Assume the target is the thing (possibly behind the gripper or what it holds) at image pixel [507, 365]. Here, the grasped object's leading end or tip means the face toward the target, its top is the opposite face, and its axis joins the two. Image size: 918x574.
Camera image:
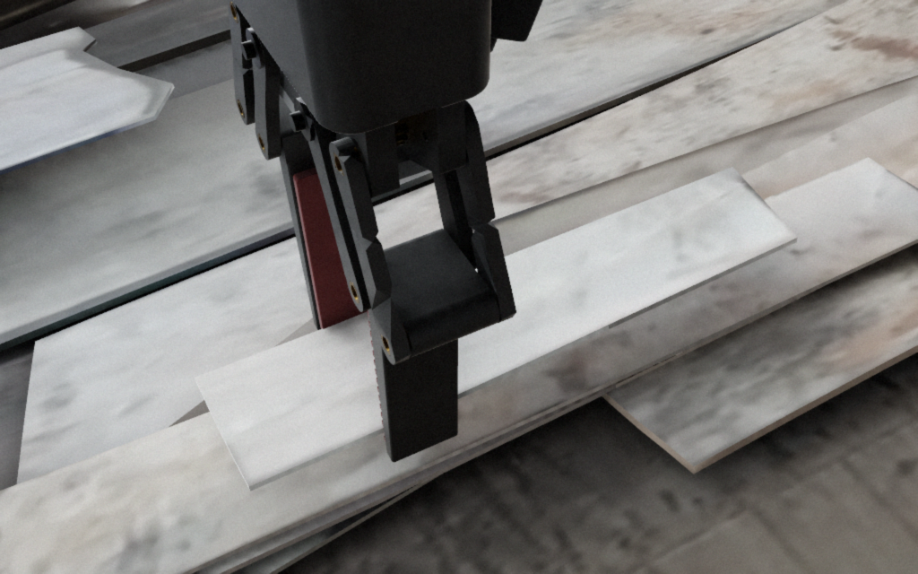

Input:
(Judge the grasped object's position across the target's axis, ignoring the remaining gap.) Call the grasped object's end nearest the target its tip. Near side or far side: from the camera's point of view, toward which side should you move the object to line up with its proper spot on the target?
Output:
Near side
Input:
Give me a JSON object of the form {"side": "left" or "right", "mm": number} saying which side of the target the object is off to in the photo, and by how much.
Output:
{"side": "right", "mm": 10.2}
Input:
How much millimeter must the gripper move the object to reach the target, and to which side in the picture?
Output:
10.2 mm to the left
